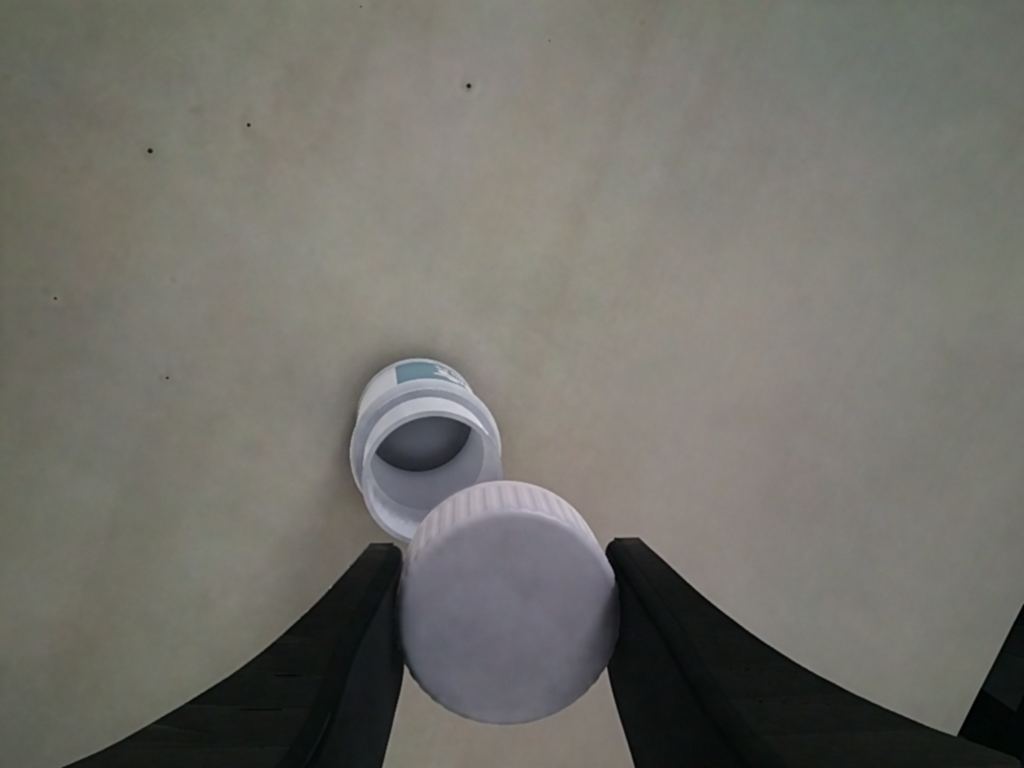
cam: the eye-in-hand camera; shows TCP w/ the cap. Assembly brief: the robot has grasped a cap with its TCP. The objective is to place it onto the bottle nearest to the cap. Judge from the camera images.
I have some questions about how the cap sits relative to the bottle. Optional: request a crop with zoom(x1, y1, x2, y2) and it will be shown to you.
zoom(310, 358, 720, 768)
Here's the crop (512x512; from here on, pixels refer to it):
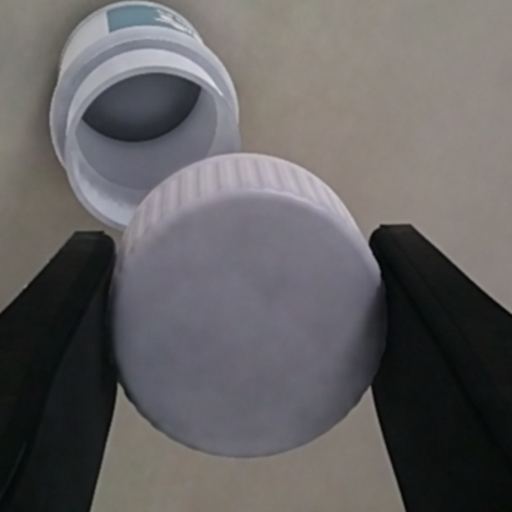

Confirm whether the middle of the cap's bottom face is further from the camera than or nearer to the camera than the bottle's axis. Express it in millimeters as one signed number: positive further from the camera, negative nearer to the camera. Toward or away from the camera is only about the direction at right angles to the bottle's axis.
12.2

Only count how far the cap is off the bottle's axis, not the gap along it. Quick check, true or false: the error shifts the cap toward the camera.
False

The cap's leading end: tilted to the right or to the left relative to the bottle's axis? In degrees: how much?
Right, 5°

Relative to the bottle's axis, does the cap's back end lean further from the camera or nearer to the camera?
Nearer

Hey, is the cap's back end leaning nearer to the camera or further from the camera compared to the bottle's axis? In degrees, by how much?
Nearer, 6°

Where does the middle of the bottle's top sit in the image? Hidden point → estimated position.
(154, 151)

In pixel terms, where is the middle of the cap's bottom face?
(240, 273)

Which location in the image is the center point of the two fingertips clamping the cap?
(242, 284)

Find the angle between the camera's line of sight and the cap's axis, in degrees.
21°

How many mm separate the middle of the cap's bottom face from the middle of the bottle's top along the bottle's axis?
30.1 mm

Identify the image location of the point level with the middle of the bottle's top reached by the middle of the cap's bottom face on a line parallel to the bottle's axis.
(211, 200)
